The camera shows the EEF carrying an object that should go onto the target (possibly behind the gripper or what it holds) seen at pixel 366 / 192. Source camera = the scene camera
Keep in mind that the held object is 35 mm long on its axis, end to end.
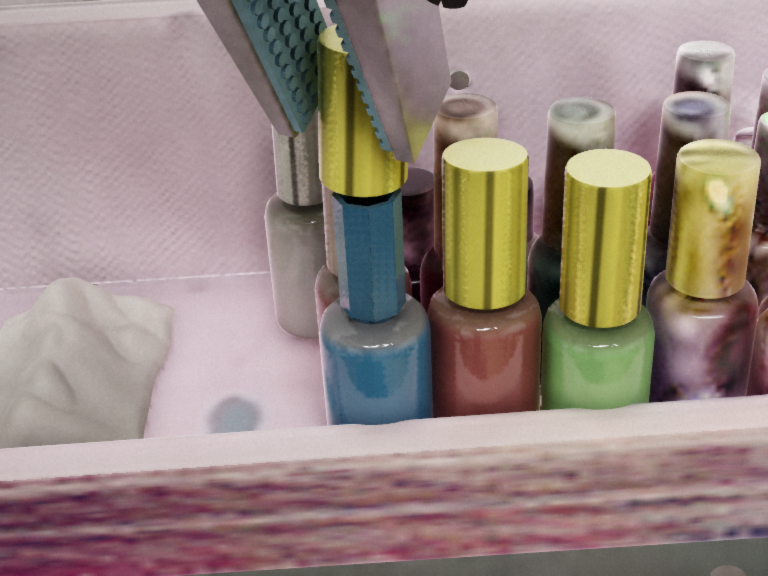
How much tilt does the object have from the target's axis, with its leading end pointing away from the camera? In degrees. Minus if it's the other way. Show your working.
Leading end at (363,176)
10 mm back along its center line: (363,138)
If it were straight, that would be at (361,138)
The difference has a component of 0.1 px nearer to the camera
At about 1.89 px/mm, that's 0.1 / 1.89 = 0.1 mm
Its top leans asin(0.1 / 10) = 1° that way, so its leading end points further from the camera
=> 1

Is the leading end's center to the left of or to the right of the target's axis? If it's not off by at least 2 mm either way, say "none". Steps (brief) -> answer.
Leading end at (363,176), target at (366,192)
Gap along the axis ≈ 2.1 mm
Pushed straight on, it lands at (363,184)
Its miss has a component of 2.2 px to the left
Scale that way ≈ 4.22 px/mm
Offset = 2.2 / 4.22 = 0.5 mm
=> none

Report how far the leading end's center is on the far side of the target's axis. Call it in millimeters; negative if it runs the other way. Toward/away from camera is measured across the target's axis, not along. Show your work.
Leading end at (363,176), target at (366,192)
Gap along the axis ≈ 2.1 mm
Pushed straight on, it lands at (363,184)
Its miss has a component of 8.3 px further from the camera
Scale that way ≈ 2.0 px/mm
Offset = 8.3 / 2.0 = 4.2 mm
=> 4.2

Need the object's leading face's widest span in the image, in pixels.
88 px

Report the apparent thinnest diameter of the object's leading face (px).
41 px

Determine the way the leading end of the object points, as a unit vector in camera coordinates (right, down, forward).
[-0.01, 0.84, 0.55]

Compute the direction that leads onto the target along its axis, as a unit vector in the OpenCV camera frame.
[0.04, 0.84, 0.54]

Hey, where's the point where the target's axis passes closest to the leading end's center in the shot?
(366,184)
